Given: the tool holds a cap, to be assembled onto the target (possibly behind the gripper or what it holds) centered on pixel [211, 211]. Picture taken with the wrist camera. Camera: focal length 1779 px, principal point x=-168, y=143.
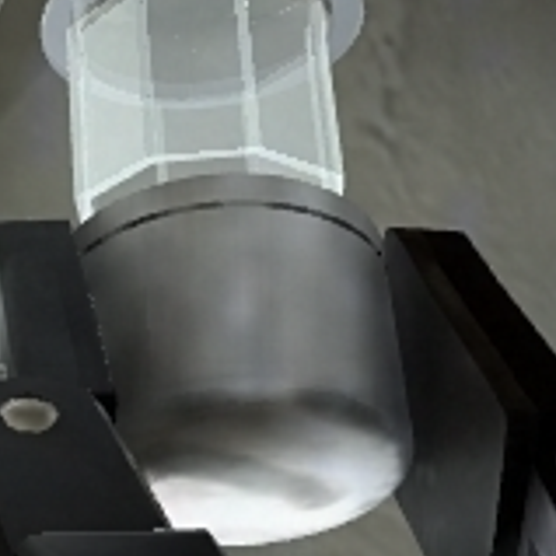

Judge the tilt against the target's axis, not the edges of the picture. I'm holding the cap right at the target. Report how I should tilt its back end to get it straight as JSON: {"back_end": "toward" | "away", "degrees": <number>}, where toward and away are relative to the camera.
{"back_end": "away", "degrees": 7}
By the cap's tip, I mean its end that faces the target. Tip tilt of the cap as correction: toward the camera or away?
As correction, the tip should be tilted 7° toward the camera.
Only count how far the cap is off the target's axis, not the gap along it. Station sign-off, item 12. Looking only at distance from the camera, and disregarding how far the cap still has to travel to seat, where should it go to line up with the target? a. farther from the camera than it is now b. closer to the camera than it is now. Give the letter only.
b
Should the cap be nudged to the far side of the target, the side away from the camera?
No
